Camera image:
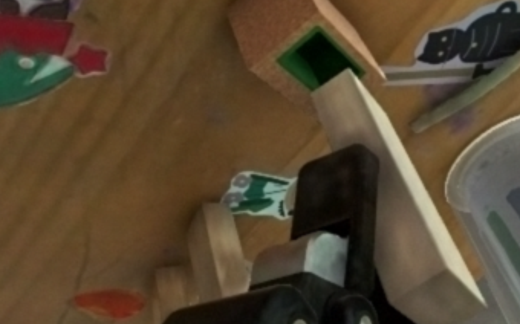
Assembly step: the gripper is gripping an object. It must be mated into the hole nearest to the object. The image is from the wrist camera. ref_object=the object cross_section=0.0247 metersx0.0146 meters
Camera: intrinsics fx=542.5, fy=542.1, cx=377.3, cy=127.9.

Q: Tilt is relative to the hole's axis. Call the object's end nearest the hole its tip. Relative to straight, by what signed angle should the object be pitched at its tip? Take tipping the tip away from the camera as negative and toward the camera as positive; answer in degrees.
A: +6°

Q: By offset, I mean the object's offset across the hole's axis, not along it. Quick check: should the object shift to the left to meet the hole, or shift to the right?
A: It should shift to the left.

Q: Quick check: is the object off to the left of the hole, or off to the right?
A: It's off to the right.

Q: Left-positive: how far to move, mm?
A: 2 mm

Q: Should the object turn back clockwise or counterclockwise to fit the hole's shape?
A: counterclockwise

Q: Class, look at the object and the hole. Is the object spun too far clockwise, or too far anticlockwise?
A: clockwise

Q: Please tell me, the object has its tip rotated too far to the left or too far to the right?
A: Too far to the right.

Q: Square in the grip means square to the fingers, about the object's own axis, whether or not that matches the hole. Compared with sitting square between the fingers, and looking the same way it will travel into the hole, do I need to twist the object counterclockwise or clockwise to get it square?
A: counterclockwise
